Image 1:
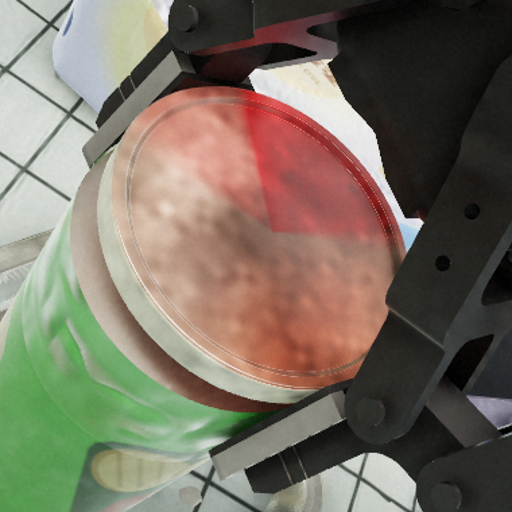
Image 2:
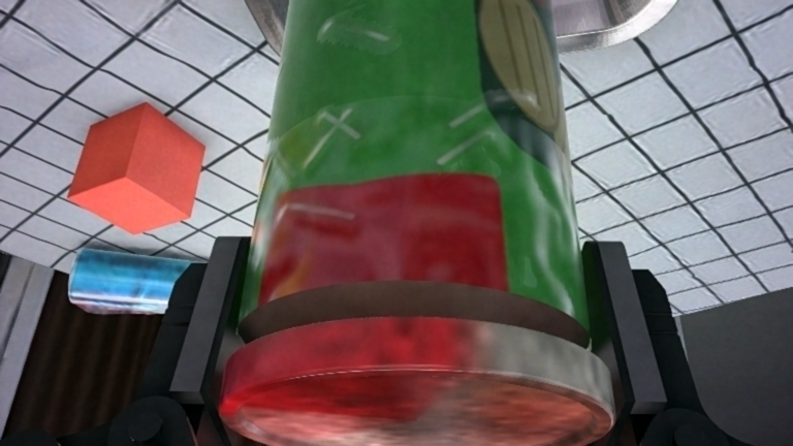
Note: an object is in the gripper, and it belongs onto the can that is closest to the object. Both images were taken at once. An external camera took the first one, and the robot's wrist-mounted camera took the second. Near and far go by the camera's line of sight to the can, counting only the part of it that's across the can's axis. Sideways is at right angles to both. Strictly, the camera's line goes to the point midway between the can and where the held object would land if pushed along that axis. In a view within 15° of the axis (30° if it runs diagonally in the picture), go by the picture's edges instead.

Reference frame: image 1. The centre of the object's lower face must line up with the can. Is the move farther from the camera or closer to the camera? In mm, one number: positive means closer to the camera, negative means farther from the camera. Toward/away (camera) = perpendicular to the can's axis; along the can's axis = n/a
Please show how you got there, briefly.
Image 1: leading end at (258, 245), can at (223, 264)
Image 2: leading end at (415, 386), can at (412, 346)
Let g be the gap along the axis, d the offset away from image 1's camera, and s the offset to the right in image 1
s ≈ 2.3 mm
In image 1 it looks 7.7 mm out along the axis: 0.64 g + 0.77 d - 0.01 s = 7.7
In image 2 it looks 7.1 mm out along the axis: 0.94 g - 0.3 d - 0.15 s = 7.1
Solving: g = 8.8 mm, d = 2.7 mm
Final answer: +2.7
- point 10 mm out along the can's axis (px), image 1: (245, 242)
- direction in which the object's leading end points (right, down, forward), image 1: [-0.51, 0.40, 0.76]
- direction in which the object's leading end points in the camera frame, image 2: [0.03, -0.87, 0.50]
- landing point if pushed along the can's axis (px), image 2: (416, 340)
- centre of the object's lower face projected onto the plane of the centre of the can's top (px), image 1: (238, 265)
